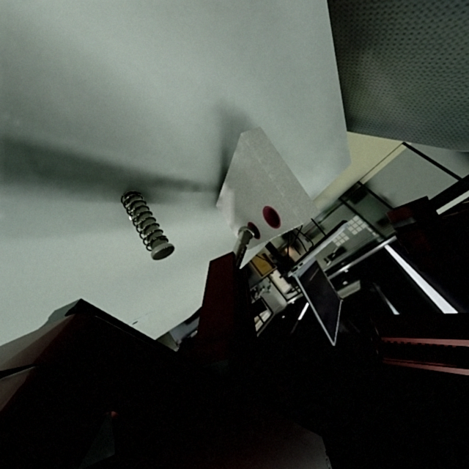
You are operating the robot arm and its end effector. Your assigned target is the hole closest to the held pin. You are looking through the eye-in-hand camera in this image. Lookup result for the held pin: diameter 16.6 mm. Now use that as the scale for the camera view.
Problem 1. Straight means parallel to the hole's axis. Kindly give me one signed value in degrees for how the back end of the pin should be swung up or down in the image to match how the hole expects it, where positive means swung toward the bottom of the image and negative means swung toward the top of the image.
-25°

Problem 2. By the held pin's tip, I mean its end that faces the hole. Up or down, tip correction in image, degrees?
Down 25°

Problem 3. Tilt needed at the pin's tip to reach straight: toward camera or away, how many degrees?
Toward, 26°

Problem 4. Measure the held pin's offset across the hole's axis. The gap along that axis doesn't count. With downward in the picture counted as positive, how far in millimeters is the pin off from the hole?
-2.6 mm

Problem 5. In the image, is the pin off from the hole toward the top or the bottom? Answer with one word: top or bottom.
top

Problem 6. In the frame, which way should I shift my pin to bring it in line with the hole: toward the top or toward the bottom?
bottom
